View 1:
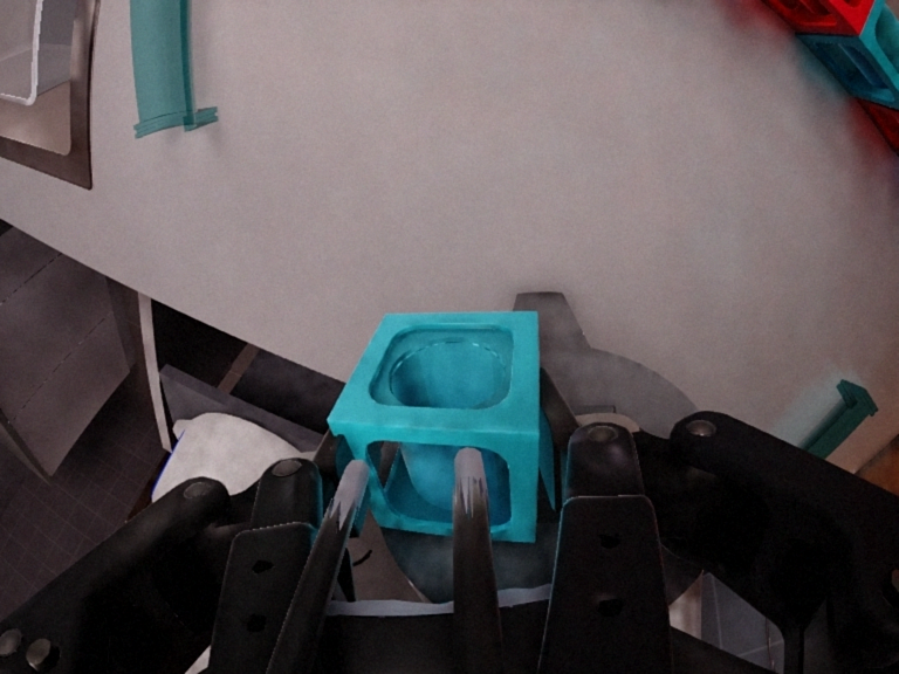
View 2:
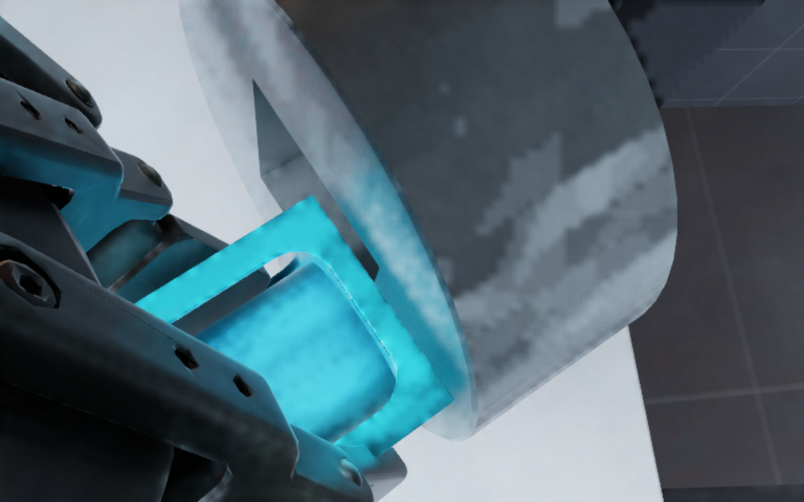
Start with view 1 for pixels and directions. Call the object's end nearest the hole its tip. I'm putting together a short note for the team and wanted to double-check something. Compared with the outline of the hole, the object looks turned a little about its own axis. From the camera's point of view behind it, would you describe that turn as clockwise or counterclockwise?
Clockwise
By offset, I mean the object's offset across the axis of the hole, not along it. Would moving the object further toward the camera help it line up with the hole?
No
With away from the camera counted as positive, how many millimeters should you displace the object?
7 mm
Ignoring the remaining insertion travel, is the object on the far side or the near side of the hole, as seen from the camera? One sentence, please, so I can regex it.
It is on the near side.
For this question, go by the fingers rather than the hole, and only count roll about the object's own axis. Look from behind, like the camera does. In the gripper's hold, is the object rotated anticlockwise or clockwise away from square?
It's rotated clockwise by 12.3 degrees.
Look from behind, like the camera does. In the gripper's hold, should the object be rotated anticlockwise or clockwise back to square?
It should be rotated anticlockwise by 12.3 degrees.
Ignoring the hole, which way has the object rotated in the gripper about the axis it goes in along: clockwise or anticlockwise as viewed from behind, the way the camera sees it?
clockwise
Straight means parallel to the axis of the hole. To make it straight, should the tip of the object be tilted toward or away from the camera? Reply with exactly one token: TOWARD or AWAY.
AWAY
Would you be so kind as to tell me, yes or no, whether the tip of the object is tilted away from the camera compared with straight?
No
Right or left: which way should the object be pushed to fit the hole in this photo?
It should be pushed to the right.
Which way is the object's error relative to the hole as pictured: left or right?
Left
